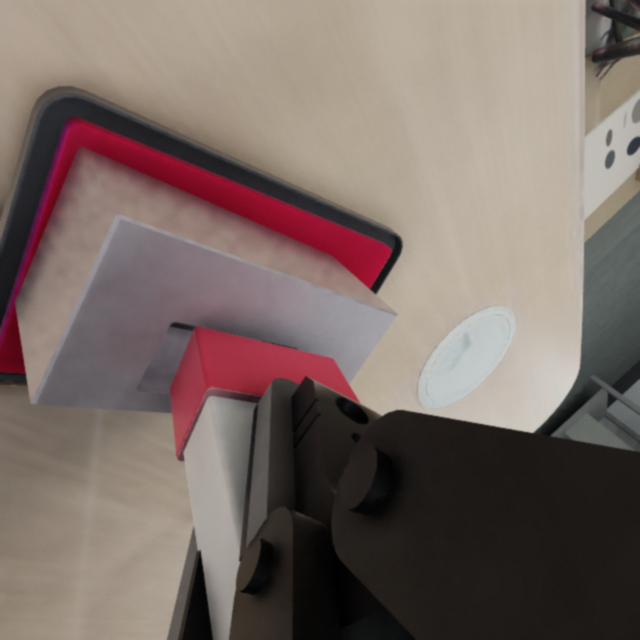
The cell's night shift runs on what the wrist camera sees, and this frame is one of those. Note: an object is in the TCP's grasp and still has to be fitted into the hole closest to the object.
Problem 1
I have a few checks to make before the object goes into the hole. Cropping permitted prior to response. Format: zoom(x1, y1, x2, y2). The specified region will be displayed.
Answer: zoom(50, 140, 380, 470)
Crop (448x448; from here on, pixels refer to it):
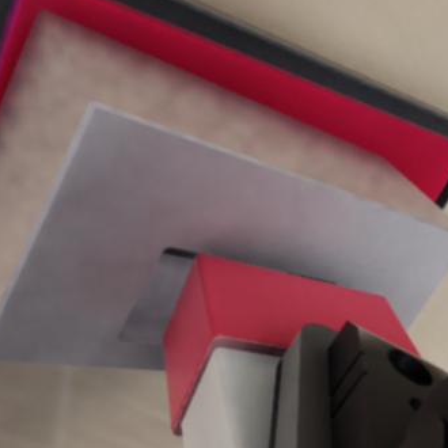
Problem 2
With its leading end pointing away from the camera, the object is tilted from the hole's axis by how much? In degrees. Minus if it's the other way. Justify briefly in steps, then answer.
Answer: Leading end at (279, 317)
10 mm back along its center line: (292, 352)
If it were straight, that would be at (304, 354)
The difference has a component of 6.9 px closer to the camera
At about 3.61 px/mm, that's 6.9 / 3.61 = 1.9 mm
Its rear end leans asin(1.9 / 10) = 11° that way, so its leading end points farther from the camera
So: 11
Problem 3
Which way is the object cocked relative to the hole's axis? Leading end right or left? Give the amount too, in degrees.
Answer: 9° right
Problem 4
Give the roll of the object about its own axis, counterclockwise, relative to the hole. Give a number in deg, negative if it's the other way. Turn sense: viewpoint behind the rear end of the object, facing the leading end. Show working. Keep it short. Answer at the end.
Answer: Across its leading end, its midline runs from (178, 297) to (366, 334)
Matched to the hole, that would run from (183, 287) to (361, 343)
So it's rolled about 7° counterclockwise
So: 7
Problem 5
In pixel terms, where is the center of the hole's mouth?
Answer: (237, 309)
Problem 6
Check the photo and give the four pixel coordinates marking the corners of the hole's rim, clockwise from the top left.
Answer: (165, 246), (339, 283), (291, 357), (115, 341)
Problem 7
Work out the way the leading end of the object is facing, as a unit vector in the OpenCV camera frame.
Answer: [-0.32, -0.50, 0.81]
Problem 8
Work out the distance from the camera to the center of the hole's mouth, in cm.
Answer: 11.9 cm
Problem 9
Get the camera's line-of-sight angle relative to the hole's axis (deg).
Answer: 47
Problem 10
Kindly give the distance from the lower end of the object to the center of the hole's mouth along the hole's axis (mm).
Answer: 5.9
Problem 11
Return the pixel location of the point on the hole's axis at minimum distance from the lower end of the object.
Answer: (249, 330)
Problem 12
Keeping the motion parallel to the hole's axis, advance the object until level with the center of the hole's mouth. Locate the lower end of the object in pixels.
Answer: (266, 297)
